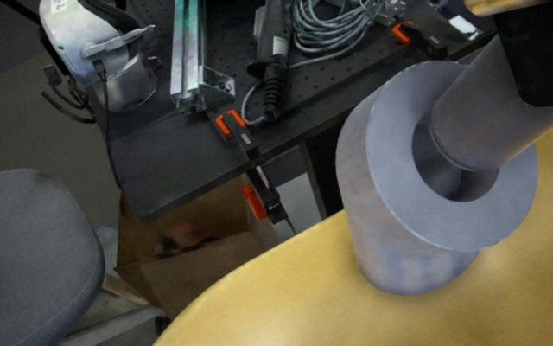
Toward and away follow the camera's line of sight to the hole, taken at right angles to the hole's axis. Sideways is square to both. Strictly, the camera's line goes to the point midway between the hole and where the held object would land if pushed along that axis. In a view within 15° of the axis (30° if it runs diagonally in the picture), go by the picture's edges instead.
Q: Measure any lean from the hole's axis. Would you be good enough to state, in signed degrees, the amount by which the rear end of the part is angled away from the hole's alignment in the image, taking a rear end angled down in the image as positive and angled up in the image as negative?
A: -13°
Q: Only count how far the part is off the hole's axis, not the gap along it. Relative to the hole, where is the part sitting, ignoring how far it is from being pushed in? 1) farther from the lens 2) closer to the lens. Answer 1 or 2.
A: 1
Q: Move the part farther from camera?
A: No
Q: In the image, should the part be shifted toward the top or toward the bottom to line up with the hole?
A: Toward the bottom
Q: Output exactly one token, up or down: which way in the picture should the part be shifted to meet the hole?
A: down
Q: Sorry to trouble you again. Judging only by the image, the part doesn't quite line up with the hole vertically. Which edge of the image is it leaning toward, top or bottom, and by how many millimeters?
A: Top, 3.4 mm
